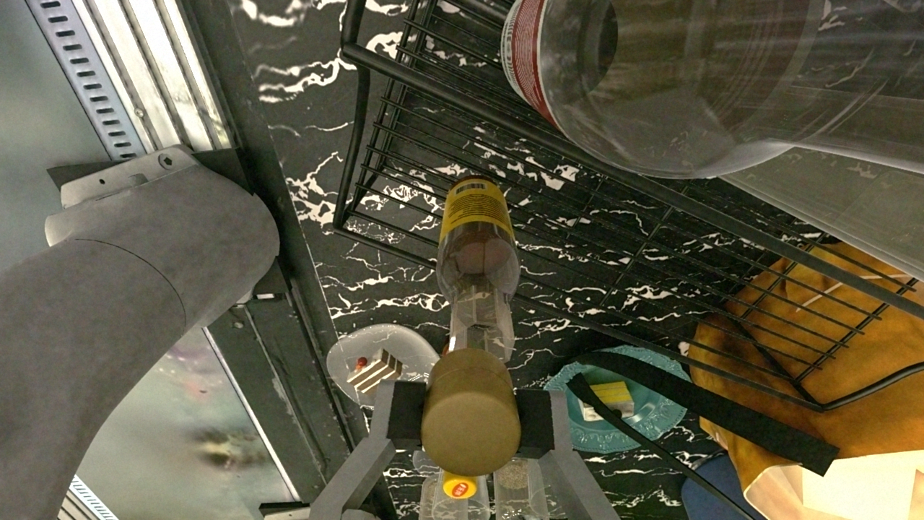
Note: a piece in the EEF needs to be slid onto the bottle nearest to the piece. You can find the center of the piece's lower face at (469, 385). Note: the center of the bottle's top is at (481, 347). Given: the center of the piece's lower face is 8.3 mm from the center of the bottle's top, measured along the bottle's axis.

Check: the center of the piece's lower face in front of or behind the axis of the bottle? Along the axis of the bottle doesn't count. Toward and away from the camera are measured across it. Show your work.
Leading end at (469, 385), bottle at (481, 347)
Gap along the axis ≈ 8.3 mm
Pushed straight on, it lands at (469, 368)
Its miss has a component of 20.9 px away from the viewer
Scale that way ≈ 2.08 px/mm
Offset = 20.9 / 2.08 = 10.0 mm
Answer: behind
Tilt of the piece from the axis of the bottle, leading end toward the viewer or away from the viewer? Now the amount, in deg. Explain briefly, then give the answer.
If it were straight, the piece would be seen about 47° from end-on
It's seen about 33° from end-on
Its rear end leans 47 - 33 = 14° toward the viewer, so its leading end points away from the viewer
Answer: away, 14 degrees
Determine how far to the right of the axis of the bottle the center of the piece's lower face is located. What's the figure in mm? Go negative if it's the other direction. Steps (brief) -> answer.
Leading end at (469, 385), bottle at (481, 347)
Gap along the axis ≈ 8.3 mm
Pushed straight on, it lands at (469, 368)
Its miss has a component of 12.5 px to the left
Scale that way ≈ 2.75 px/mm
Offset = 12.5 / 2.75 = 4.5 mm
Answer: -4.5
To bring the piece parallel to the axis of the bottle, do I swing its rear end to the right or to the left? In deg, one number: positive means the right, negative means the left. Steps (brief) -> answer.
Leading end at (469, 385)
20 mm back along its center line: (470, 422)
If it were straight, that would be at (469, 435)
The difference has a component of 1.5 px to the right
At about 3.3 px/mm, that's 1.5 / 3.3 = 0.5 mm
Its rear end leans asin(0.5 / 20) = 1° that way, so its leading end points to the left
Answer: -1
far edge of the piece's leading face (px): (470, 421)
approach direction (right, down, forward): [0.02, -0.48, 0.88]
